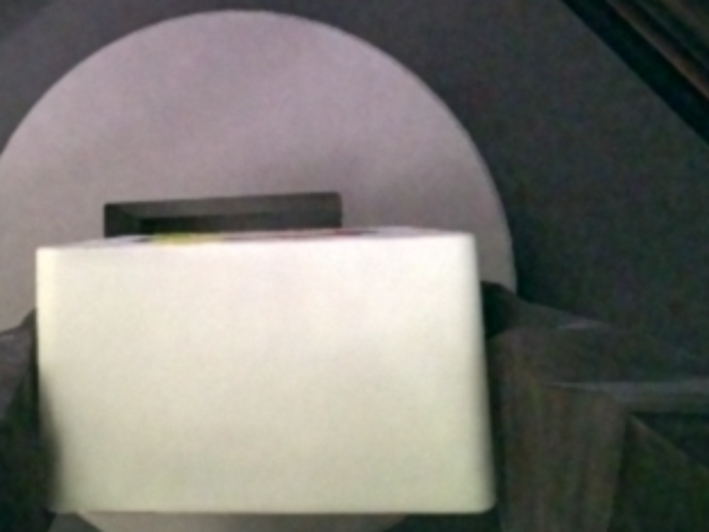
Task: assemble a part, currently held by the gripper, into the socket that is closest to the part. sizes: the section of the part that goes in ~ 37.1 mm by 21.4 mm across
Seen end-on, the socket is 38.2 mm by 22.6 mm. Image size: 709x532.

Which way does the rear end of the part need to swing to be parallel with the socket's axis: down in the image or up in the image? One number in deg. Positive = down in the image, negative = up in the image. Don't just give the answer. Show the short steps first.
Leading end at [265, 311]
30 mm back along its center line: [261, 358]
If it were straight, that would be at [233, 314]
The difference has a component of 43.3 px down in the image
At about 11.46 px/mm, that's 43.3 / 11.46 = 3.8 mm
Its rear end leans asin(3.8 / 30) = 7° that way, so its leading end points up in the image
So: -7

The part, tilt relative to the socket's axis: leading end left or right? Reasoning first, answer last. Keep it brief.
Leading end at [265, 311]
30 mm back along its center line: [261, 358]
If it were straight, that would be at [233, 314]
The difference has a component of 26.8 px right
At about 11.06 px/mm, that's 26.8 / 11.06 = 2.4 mm
Its rear end leans asin(2.4 / 30) = 5° that way, so its leading end points left
So: left

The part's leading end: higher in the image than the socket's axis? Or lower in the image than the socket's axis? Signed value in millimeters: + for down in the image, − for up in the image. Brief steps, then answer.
Leading end at [265, 311], socket at [221, 268]
Gap along the axis ≈ 17.8 mm
Pushed straight in, it lands at [276, 310]
Its miss has a component of 41.8 px down in the image
Scale that way ≈ 6.61 px/mm
Offset = 41.8 / 6.61 = 6.3 mm
So: 6.3
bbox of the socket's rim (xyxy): [103, 190, 351, 345]
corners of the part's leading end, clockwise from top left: [123, 236], [404, 225], [415, 392], [128, 395]
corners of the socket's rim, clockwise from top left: [103, 203], [341, 190], [351, 341], [103, 345]
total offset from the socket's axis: 10.5 mm
